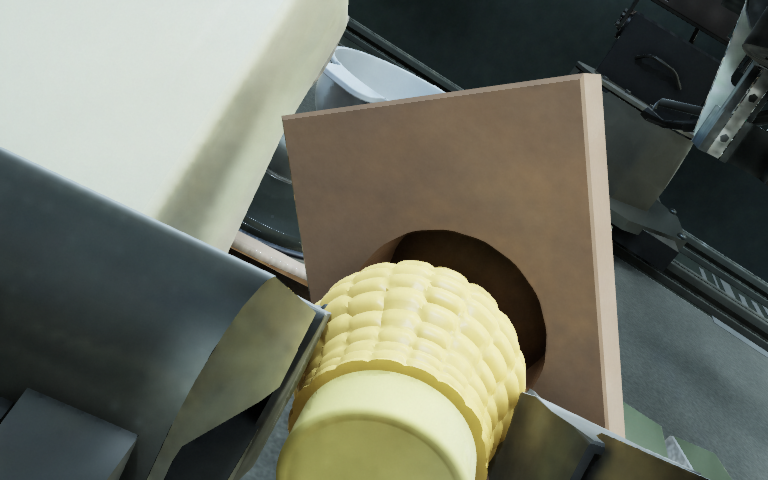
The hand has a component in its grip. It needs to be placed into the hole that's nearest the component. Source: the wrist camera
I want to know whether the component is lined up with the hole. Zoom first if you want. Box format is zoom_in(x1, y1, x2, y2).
zoom_in(210, 50, 640, 480)
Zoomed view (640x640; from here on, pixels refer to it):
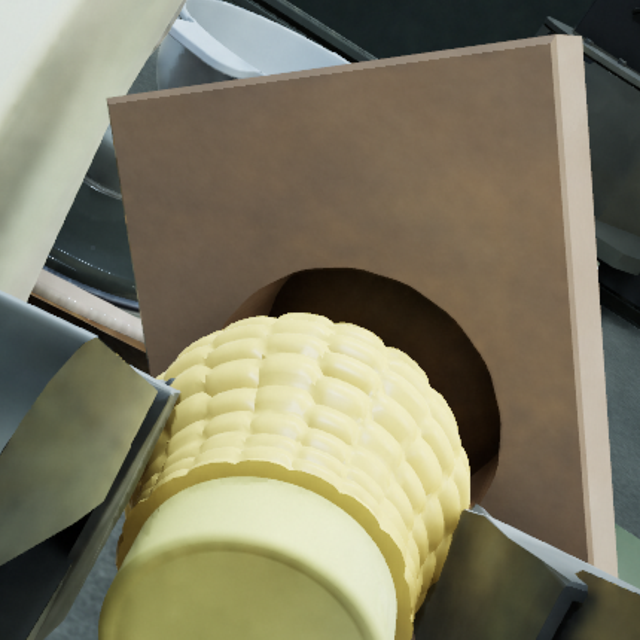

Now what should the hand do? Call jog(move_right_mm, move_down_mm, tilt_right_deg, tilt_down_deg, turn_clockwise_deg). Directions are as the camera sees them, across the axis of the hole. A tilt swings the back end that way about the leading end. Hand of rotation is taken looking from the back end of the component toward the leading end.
jog(1.1, -0.1, -11, -6, 0)

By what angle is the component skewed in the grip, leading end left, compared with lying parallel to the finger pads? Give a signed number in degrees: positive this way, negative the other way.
-4
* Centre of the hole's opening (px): [343, 418]
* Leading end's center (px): [301, 457]
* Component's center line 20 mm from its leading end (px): [272, 554]
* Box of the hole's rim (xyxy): [204, 267, 500, 560]
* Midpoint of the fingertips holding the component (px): [298, 468]
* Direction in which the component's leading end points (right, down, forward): [0.19, -0.33, 0.93]
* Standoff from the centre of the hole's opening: 14 mm
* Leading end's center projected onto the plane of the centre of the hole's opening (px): [336, 418]
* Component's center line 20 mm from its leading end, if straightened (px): [235, 531]
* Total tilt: 12°
